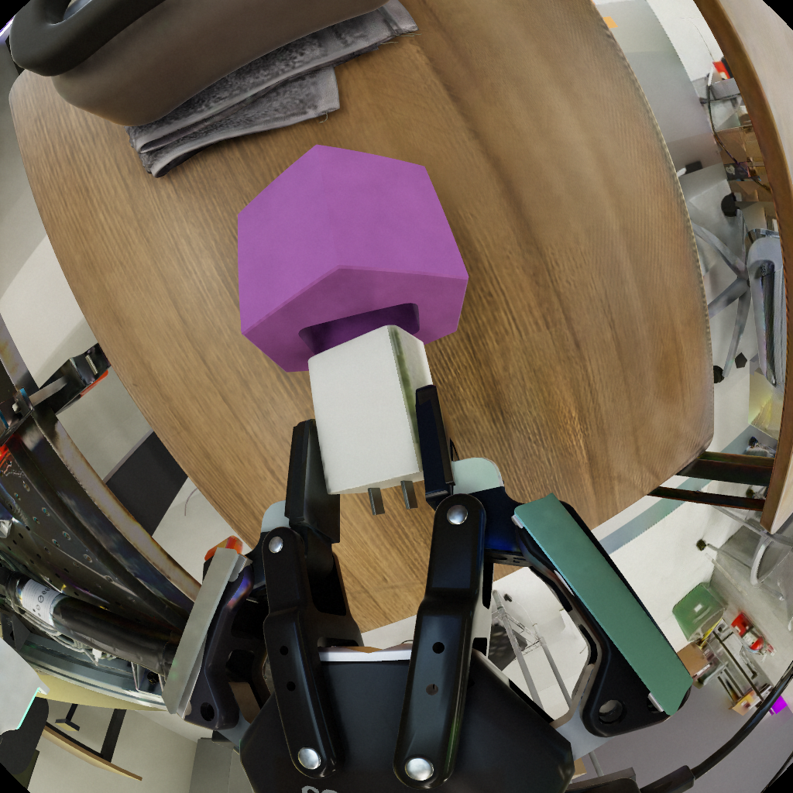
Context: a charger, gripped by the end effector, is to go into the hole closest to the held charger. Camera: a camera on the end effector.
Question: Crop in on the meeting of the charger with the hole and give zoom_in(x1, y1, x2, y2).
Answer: zoom_in(200, 210, 530, 540)
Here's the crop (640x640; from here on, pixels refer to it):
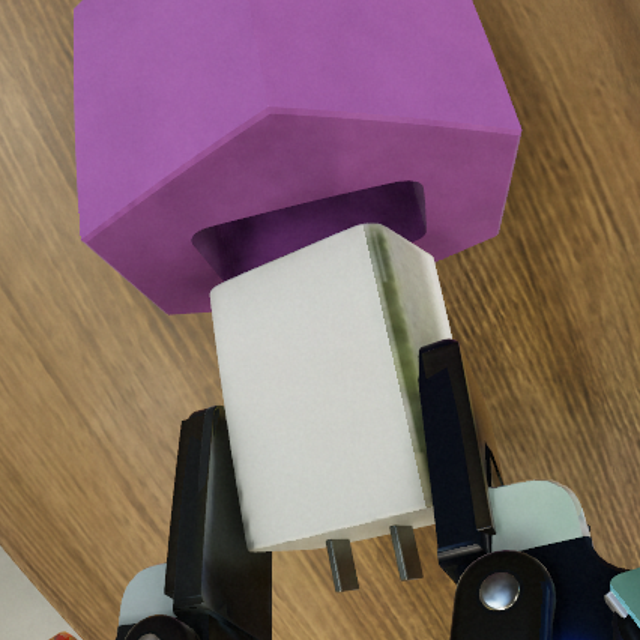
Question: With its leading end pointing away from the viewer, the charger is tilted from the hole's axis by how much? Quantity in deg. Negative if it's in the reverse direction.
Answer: 6
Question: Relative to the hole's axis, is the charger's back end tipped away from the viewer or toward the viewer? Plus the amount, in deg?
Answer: Toward, 6°
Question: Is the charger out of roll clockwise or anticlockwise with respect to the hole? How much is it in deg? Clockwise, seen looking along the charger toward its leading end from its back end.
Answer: Anticlockwise, 25°
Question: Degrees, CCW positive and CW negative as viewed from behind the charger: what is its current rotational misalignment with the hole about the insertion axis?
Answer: 25°
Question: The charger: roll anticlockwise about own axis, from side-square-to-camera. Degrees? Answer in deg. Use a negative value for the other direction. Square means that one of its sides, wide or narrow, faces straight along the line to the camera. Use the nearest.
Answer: 29
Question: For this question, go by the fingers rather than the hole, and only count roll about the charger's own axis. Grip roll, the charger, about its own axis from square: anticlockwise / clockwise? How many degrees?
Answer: Anticlockwise, 12°
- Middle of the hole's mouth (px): (315, 235)
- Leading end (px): (320, 273)
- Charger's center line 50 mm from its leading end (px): (368, 543)
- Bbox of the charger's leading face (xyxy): [212, 215, 431, 321]
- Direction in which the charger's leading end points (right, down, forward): [-0.18, -0.92, 0.33]
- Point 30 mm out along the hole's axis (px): (349, 387)
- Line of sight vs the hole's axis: 66°
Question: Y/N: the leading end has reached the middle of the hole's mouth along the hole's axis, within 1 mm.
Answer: No
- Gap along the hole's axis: 7.7 mm
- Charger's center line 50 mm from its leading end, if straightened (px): (380, 542)
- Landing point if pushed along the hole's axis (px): (312, 236)
